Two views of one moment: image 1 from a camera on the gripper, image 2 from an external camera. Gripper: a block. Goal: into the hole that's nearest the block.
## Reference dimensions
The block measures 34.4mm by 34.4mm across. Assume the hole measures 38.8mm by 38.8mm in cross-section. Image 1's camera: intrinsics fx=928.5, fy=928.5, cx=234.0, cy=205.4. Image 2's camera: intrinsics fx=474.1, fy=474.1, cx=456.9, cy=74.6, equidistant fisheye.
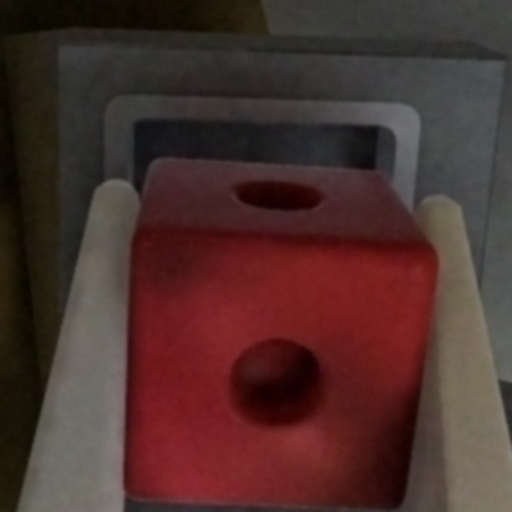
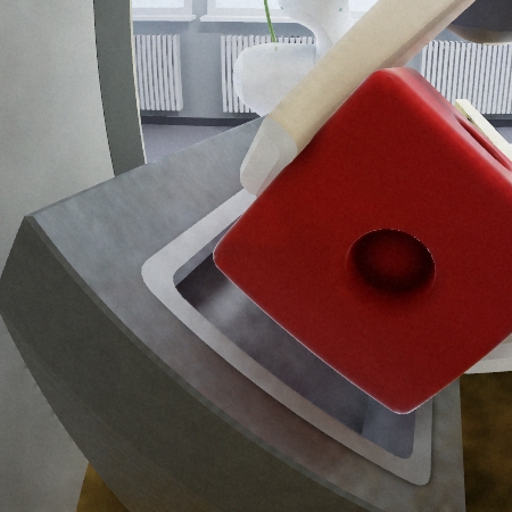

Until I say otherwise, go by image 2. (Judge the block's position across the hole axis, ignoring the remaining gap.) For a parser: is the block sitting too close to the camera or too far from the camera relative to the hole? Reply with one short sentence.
It is too far from the camera.

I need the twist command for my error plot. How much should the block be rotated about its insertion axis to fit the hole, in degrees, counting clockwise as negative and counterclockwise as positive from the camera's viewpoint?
2°

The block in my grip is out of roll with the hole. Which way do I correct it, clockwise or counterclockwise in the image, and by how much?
Counterclockwise, by 2°.

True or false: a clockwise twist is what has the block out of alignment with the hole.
True
